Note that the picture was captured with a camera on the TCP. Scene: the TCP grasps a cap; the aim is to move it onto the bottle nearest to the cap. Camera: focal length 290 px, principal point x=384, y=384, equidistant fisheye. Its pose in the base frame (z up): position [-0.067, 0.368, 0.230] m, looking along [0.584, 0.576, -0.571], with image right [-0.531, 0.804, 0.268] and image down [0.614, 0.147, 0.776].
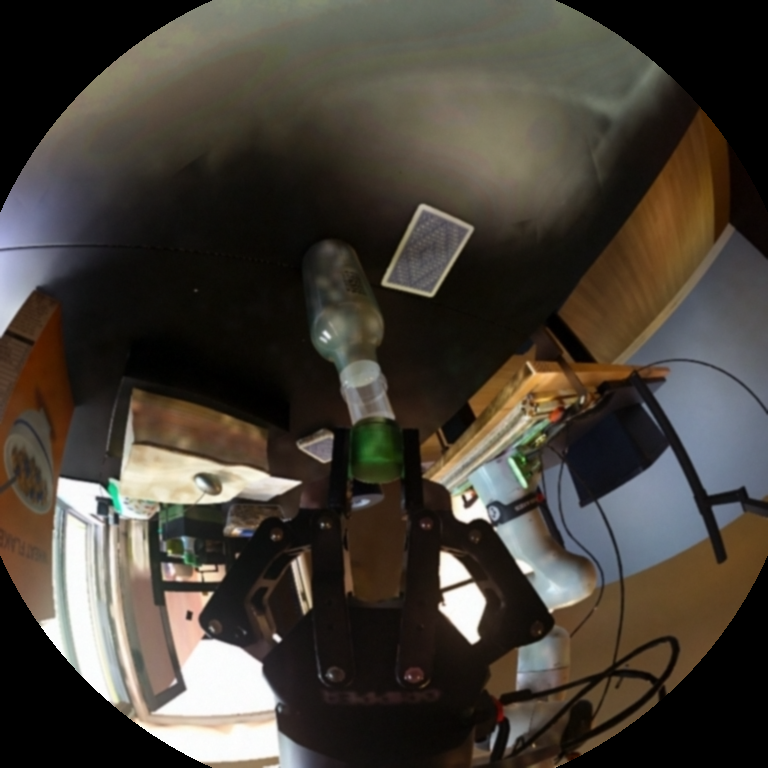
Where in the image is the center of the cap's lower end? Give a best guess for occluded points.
x=377, y=431

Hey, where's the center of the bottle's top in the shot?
x=374, y=423

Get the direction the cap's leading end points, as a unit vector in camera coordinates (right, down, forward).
[0.00, -0.71, 0.70]

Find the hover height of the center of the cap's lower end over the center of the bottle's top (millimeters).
3.8

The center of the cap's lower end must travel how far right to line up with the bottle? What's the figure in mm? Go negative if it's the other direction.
-0.1

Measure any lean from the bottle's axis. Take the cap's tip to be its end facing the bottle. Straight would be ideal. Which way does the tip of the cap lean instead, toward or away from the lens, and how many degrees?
Away from the lens, 10°

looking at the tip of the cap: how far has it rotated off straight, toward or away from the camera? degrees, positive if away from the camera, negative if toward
+10°

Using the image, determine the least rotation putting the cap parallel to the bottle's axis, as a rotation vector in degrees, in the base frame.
[-18, -2, 0]

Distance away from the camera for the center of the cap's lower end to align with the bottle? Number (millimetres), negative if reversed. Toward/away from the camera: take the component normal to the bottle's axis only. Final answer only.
-2.2

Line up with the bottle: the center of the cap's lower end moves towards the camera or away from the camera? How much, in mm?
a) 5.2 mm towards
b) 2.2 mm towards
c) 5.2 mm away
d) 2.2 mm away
b

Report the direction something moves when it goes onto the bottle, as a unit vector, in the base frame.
[0.00, 0.00, -1.00]

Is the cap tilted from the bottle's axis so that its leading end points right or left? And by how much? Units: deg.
15° right

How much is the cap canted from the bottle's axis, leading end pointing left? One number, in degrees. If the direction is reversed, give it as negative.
-15

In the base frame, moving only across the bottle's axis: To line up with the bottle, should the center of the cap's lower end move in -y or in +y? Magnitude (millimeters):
1.5 mm -y
